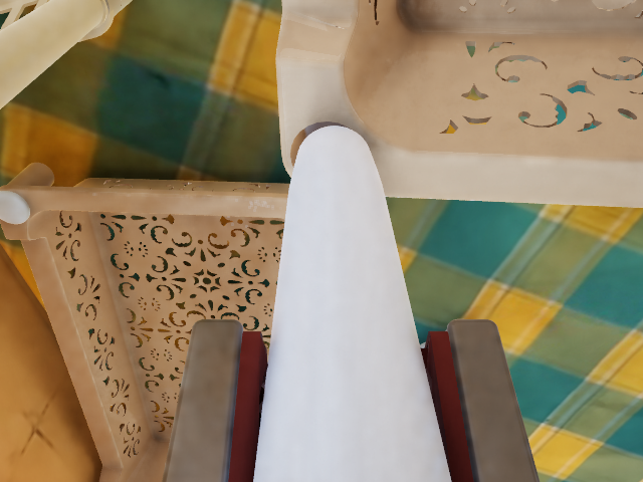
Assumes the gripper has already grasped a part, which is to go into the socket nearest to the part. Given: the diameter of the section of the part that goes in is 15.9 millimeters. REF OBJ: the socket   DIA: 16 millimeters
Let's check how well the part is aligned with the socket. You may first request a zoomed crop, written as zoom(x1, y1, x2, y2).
zoom(90, 0, 470, 380)
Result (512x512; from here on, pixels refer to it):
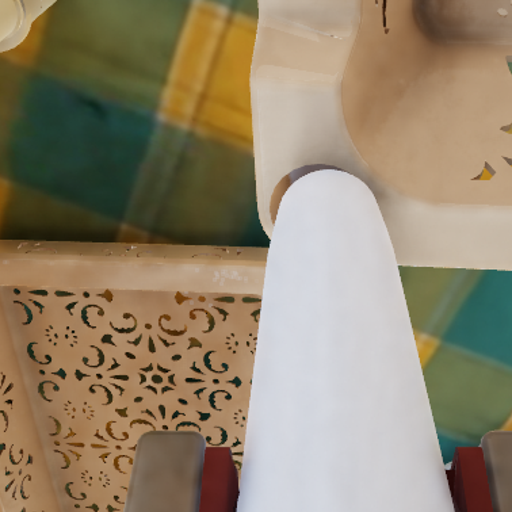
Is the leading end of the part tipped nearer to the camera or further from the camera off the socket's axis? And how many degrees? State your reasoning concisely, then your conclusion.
If it were straight, the part would be seen about 29° from end-on
It's seen about 21° from end-on
Its rear end leans 29 - 21 = 8° nearer to the camera, so its leading end points further from the camera
So: further, 8°
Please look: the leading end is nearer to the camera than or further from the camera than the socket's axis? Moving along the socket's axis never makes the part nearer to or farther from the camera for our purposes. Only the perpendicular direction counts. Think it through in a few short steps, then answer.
Leading end at (328, 217), socket at (321, 211)
Gap along the axis ≈ 6.1 mm
Pushed straight in, it lands at (331, 198)
Its miss has a component of 14.4 px nearer to the camera
Scale that way ≈ 5.7 px/mm
Offset = 14.4 / 5.7 = 2.5 mm
So: nearer
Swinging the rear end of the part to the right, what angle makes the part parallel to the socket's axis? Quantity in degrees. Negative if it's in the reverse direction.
-5
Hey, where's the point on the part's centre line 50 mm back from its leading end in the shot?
(338, 397)
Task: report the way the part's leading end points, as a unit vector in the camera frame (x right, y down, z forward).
[0.00, -0.46, 0.89]
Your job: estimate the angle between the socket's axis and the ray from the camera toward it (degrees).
29°
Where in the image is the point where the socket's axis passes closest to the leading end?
(317, 230)
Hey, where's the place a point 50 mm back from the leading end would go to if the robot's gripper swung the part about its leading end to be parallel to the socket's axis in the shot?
(285, 450)
